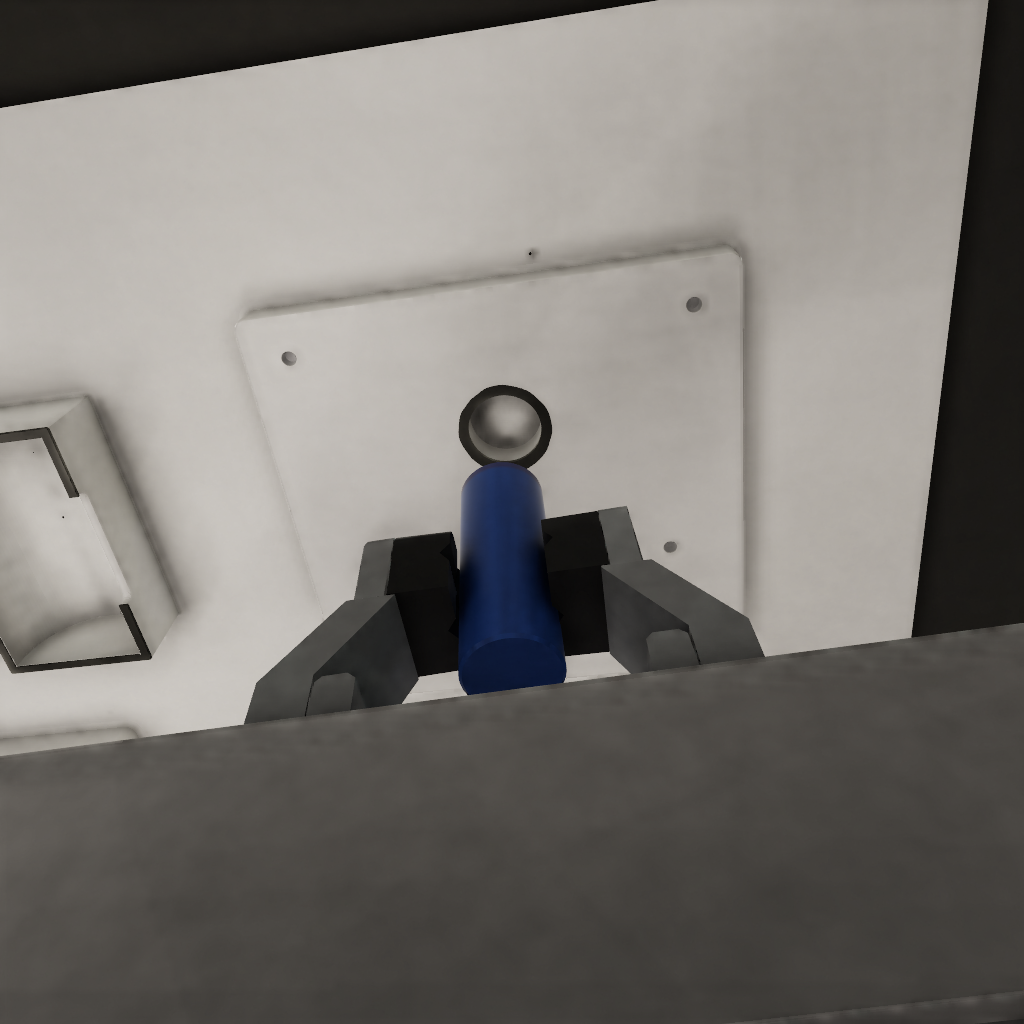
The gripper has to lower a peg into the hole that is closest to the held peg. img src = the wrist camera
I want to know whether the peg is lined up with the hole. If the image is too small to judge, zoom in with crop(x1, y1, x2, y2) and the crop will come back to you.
crop(350, 350, 800, 800)
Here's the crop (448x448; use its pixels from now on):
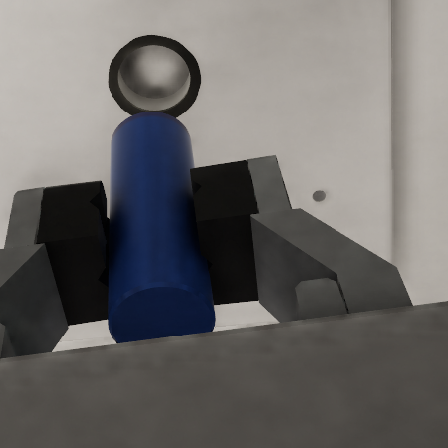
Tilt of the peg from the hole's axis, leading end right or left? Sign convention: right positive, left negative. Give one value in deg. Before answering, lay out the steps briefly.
Leading end at [150, 145]
30 mm back along its center line: [156, 241]
If it were straight, that would be at [146, 230]
The difference has a component of 11.0 px right
At about 5.93 px/mm, that's 11.0 / 5.93 = 1.9 mm
Its back end leans asin(1.9 / 30) = 4° that way, so its leading end points left
Answer: -4
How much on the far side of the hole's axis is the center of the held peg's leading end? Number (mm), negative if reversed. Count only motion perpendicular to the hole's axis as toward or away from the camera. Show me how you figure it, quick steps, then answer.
Leading end at [150, 145], hole at [154, 79]
Gap along the axis ≈ 33.1 mm
Pushed straight in, it lands at [154, 78]
Its miss has a component of 0.7 px closer to the camera
Scale that way ≈ 3.91 px/mm
Offset = 0.7 / 3.91 = 0.2 mm
Answer: -0.2
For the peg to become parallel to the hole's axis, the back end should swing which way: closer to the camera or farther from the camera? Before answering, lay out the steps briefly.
Leading end at [150, 145]
30 mm back along its center line: [156, 241]
If it were straight, that would be at [146, 230]
The difference has a component of 11.0 px farther from the camera
At about 4.9 px/mm, that's 11.0 / 4.9 = 2.2 mm
Its back end leans asin(2.2 / 30) = 4° that way, so its leading end points closer to the camera
Answer: Closer
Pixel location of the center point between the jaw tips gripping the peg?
[151, 200]
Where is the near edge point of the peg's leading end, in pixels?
[153, 110]
